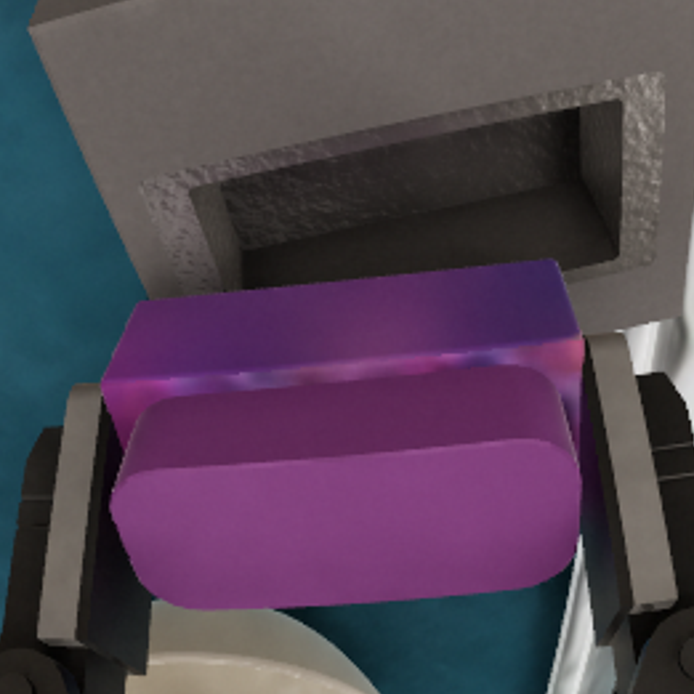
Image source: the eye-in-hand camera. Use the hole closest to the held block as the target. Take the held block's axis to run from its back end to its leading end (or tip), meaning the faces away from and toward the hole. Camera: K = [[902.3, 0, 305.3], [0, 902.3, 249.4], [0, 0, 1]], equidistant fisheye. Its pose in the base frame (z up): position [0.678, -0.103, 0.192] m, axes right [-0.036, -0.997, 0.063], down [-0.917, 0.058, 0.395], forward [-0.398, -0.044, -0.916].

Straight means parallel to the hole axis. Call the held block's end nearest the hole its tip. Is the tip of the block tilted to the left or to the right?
The tip is tilted to the right.

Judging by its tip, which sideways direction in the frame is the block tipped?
Right

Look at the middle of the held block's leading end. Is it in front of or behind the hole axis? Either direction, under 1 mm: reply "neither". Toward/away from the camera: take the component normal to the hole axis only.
Behind

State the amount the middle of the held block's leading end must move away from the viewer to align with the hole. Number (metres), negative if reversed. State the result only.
-0.0129

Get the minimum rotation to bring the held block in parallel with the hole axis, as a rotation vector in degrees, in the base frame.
[7, -14, 2]

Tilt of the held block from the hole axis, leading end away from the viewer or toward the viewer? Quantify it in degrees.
Away, 15.1 deg

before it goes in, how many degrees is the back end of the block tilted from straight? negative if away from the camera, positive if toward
+15.1°

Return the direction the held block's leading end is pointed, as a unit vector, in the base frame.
[0.07, -0.12, -0.99]

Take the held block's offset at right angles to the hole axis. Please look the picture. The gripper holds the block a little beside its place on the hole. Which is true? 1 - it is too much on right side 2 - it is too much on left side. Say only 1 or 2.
2

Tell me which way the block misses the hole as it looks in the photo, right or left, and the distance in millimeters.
Left, 13.9 millimeters

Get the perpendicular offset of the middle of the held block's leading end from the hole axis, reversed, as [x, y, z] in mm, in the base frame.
[14.5, -11.3, 4.8]

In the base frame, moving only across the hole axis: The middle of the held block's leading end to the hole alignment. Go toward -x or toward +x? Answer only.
+x

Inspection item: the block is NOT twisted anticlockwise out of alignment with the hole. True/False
True

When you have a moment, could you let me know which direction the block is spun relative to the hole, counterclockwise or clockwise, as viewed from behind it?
Clockwise

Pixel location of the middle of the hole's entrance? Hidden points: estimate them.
[421, 226]

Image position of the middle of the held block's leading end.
[354, 365]

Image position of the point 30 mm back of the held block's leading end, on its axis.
[352, 503]

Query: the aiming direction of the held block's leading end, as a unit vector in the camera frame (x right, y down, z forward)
[0.05, -0.47, 0.88]

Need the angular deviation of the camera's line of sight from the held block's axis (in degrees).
35.1 deg

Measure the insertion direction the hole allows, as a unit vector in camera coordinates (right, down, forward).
[-0.07, -0.66, 0.74]

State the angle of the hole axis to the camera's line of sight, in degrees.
41.8 deg

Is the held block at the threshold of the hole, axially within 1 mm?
No

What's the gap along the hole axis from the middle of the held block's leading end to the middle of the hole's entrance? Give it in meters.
0.0134 m

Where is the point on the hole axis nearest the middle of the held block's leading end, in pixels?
[437, 288]

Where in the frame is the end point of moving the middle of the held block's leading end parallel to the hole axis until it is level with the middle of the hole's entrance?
[345, 303]
